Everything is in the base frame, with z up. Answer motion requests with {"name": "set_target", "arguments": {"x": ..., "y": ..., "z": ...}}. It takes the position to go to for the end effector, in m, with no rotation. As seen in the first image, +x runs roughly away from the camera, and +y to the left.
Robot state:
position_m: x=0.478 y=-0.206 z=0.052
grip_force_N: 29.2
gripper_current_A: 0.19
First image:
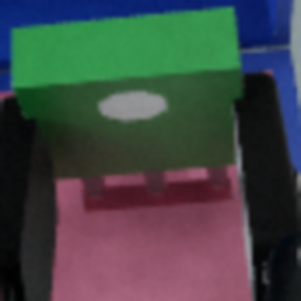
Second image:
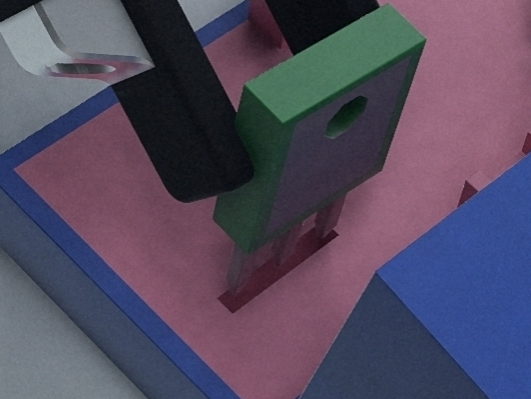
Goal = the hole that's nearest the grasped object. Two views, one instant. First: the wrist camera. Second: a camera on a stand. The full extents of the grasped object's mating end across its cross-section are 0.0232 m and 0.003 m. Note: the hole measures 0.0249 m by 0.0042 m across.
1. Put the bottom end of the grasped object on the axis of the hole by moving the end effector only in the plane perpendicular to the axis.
{"name": "set_target", "arguments": {"x": 0.478, "y": -0.206, "z": 0.052}}

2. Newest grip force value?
29.2 N

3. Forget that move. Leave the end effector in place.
{"name": "set_target", "arguments": {"x": 0.478, "y": -0.206, "z": 0.052}}
